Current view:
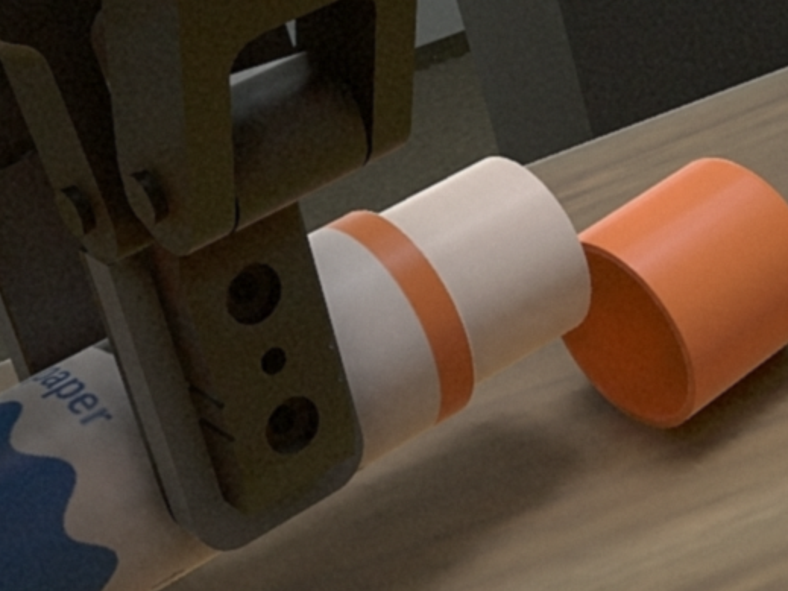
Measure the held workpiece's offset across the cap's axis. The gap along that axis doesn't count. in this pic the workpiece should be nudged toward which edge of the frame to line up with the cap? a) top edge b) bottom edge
b
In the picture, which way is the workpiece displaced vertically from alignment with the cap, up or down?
Up
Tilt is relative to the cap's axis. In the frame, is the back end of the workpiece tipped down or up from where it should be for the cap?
up
